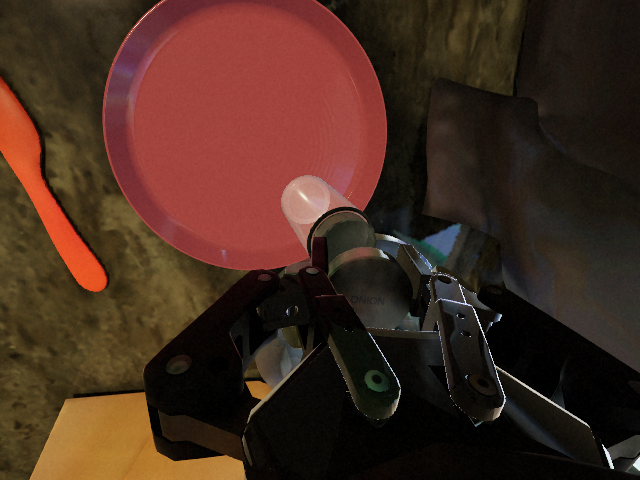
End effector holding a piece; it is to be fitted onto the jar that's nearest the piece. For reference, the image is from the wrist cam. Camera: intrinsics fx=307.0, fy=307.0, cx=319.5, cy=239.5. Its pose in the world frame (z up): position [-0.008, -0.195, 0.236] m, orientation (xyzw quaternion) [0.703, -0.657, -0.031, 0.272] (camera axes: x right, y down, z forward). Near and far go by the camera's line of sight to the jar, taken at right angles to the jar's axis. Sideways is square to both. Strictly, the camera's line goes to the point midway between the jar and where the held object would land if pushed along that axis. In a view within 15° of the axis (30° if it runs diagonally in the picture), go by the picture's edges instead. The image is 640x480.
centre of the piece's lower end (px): (362,287)
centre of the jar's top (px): (347,247)
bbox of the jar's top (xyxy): [317, 218, 376, 275]
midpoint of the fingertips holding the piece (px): (358,256)
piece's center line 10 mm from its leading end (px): (366,297)
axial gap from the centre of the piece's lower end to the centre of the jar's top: 29.6 mm
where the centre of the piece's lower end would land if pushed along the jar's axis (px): (341,259)
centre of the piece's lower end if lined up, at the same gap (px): (370,274)
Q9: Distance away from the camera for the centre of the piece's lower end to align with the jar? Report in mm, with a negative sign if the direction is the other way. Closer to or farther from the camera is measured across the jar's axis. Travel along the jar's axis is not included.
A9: -3.5
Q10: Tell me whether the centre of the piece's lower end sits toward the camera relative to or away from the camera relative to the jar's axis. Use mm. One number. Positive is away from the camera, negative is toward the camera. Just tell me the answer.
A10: 3.5
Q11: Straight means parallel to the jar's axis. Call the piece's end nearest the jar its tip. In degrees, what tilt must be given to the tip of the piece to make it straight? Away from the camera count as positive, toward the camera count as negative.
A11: -16.3°
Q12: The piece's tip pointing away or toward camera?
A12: away
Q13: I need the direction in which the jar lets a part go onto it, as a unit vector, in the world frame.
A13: [0.00, 0.00, -1.00]
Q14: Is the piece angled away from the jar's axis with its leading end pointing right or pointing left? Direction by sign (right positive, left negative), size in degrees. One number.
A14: 8.4
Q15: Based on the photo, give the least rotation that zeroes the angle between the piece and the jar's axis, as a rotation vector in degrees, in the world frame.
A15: [17, -6, 0]
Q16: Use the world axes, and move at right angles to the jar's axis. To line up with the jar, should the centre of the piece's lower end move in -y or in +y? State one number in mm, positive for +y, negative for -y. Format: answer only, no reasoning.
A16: -2.7
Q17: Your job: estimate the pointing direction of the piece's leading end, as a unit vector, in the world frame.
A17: [-0.10, -0.30, -0.95]
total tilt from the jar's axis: 18.3°
